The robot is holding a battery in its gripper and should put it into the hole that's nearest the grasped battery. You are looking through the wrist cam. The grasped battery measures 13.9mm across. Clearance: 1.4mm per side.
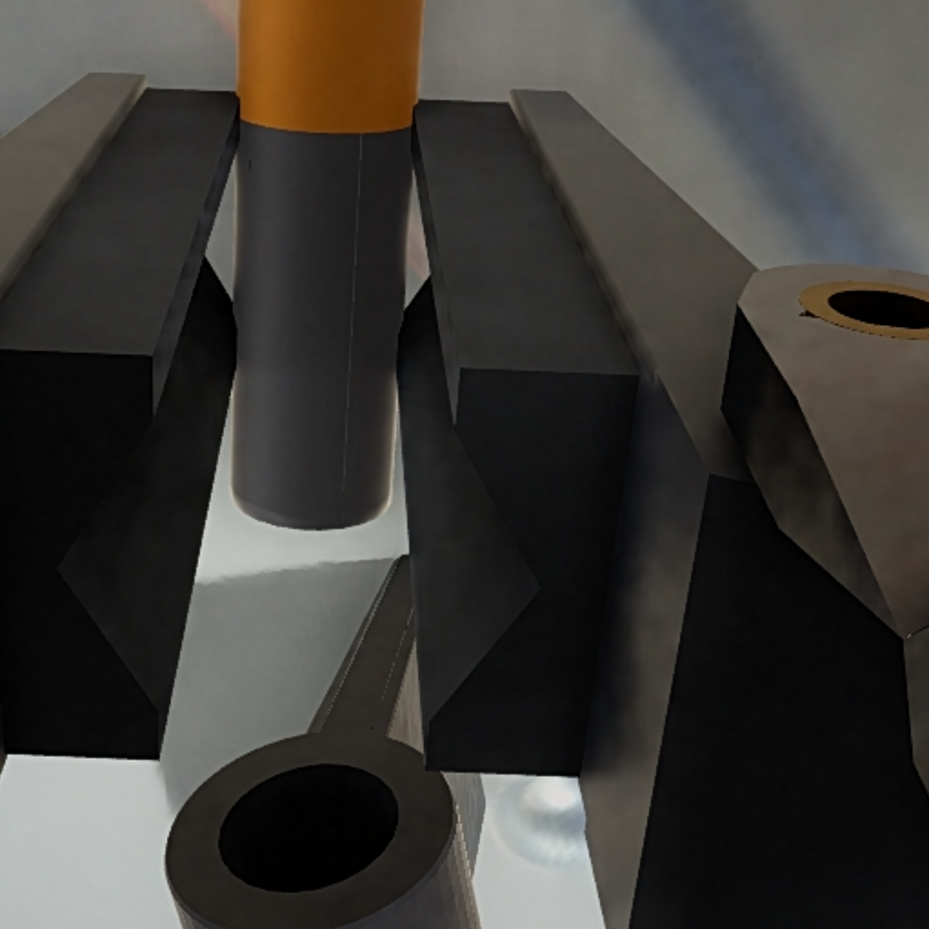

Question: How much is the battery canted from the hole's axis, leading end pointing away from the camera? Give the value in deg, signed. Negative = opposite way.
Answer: -1

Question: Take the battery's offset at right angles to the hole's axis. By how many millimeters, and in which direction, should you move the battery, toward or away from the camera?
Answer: 7.8 mm toward the camera

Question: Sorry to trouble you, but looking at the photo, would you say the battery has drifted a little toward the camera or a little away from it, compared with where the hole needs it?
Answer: away
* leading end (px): (310, 503)
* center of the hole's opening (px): (308, 824)
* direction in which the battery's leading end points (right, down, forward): [-0.04, 0.91, 0.41]
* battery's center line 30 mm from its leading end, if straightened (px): (233, 169)
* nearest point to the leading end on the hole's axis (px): (240, 567)
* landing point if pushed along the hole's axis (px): (368, 753)
